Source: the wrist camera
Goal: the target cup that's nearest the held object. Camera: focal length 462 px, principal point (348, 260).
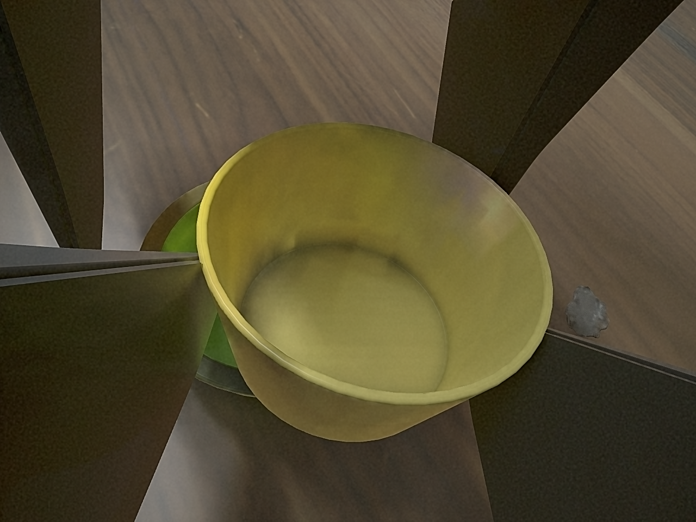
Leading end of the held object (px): (345, 328)
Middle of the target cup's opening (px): (271, 267)
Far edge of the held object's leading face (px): (362, 247)
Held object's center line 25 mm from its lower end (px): (378, 243)
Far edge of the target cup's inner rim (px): (299, 190)
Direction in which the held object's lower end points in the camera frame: [-0.20, 0.62, 0.76]
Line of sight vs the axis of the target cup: 31 degrees
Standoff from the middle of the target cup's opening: 9.8 mm
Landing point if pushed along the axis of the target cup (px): (335, 347)
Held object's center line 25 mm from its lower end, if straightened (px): (380, 261)
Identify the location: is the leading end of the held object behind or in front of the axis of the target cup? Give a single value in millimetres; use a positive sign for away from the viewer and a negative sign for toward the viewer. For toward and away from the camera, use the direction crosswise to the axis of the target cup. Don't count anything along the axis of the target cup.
-14.1
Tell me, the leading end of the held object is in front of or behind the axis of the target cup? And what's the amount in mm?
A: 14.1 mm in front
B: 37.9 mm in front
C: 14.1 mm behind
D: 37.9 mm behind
A
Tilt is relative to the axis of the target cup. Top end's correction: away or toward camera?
toward
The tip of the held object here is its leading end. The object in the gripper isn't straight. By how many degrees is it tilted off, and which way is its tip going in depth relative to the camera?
7°, tip toward the camera
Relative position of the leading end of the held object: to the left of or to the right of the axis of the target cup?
Right
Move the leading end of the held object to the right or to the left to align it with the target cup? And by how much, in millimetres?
Left, 18.0 mm
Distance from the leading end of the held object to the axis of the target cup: 22.9 mm
